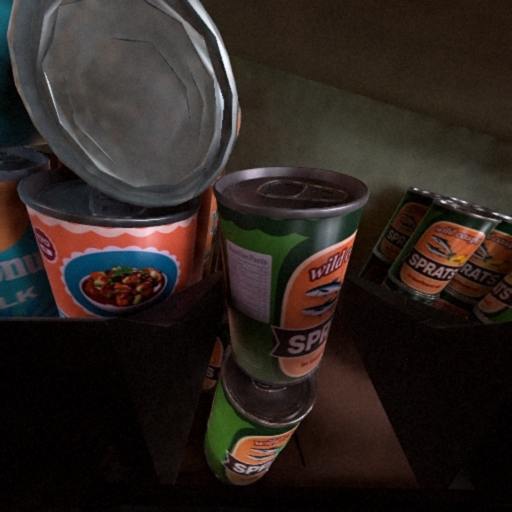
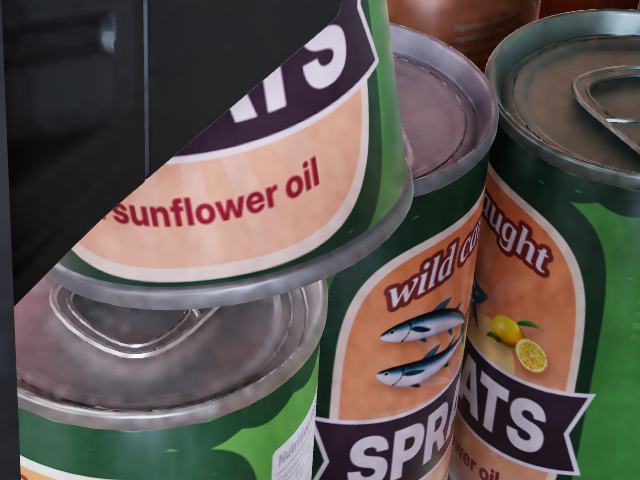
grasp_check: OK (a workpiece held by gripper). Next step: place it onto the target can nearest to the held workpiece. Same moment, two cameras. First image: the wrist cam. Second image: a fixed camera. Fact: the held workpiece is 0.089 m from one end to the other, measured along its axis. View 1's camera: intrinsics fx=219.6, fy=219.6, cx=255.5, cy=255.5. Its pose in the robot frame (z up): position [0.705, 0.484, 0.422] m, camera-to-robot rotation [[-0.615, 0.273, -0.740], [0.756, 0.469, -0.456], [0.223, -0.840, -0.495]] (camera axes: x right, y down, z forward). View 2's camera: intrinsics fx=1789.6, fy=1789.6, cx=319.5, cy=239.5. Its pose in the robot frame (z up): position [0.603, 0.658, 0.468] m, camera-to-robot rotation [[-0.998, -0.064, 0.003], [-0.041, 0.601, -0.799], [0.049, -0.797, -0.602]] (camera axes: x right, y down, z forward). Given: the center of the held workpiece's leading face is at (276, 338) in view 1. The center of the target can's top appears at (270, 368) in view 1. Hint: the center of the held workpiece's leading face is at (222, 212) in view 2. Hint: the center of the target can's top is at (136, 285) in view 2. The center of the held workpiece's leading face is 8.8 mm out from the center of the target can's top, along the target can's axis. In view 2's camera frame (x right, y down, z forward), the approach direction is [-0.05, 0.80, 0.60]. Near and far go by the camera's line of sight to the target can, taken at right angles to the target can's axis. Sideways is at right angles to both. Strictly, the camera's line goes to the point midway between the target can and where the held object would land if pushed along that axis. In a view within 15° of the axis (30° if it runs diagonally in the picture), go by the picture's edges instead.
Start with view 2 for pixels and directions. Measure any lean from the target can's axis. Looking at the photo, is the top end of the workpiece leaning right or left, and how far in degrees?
Left, 10°

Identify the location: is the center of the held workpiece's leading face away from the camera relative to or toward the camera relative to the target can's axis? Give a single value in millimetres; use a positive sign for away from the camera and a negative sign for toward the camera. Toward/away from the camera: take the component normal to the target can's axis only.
5.3

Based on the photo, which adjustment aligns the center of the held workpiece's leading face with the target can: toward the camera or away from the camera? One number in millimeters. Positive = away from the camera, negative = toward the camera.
-5.3

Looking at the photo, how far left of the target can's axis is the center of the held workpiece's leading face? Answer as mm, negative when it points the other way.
-11.9

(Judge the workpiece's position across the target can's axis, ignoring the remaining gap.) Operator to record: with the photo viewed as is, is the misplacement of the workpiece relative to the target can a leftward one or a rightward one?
Rightward

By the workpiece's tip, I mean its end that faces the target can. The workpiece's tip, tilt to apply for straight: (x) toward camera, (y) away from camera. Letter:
y

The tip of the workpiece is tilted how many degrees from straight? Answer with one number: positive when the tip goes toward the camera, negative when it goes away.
+9°
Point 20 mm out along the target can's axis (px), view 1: (280, 344)
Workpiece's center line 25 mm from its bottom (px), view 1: (278, 308)
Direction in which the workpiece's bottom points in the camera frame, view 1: [0.00, 0.83, 0.55]
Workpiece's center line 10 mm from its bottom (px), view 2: (211, 147)
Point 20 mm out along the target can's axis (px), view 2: (135, 167)
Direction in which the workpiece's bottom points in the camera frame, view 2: [0.13, 0.87, 0.47]
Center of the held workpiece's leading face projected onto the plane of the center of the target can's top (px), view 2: (221, 262)
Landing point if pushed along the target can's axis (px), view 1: (272, 348)

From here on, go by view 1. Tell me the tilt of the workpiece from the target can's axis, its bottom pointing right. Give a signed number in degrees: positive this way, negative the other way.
11

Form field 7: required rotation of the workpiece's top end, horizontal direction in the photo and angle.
Right, 11°
